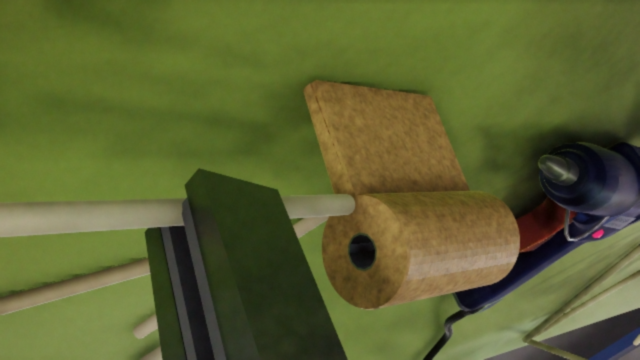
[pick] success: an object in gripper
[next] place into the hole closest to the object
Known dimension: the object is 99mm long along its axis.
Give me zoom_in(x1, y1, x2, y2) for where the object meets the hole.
zoom_in(200, 90, 440, 330)
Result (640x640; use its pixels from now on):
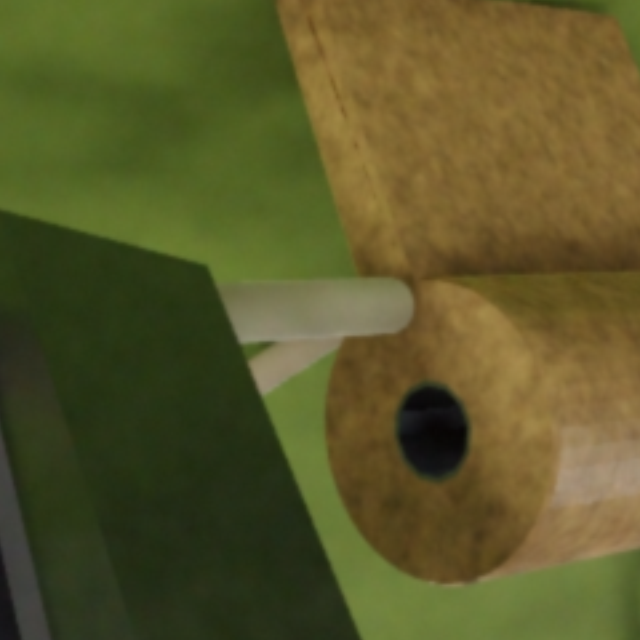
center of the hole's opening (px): x=432, y=431
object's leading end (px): x=395, y=305
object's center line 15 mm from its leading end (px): x=269, y=310
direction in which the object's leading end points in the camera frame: [0.62, 0.00, 0.78]
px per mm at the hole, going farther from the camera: 9.8
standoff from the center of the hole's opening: 1.7 mm
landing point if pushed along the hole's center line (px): x=410, y=304
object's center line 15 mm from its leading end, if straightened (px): x=252, y=311
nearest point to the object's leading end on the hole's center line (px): x=417, y=433
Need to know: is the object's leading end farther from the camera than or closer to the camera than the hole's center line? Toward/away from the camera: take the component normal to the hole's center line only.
farther
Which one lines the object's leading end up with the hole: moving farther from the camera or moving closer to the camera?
closer
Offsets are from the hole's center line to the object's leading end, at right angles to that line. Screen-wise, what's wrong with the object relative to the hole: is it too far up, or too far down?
It's too far up on the screen.
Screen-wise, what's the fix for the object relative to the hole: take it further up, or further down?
Take it further down on the screen.
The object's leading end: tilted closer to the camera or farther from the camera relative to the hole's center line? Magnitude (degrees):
farther, 6°
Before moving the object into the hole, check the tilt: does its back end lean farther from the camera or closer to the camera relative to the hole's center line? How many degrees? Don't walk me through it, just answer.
closer, 6°
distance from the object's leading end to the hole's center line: 9.9 mm
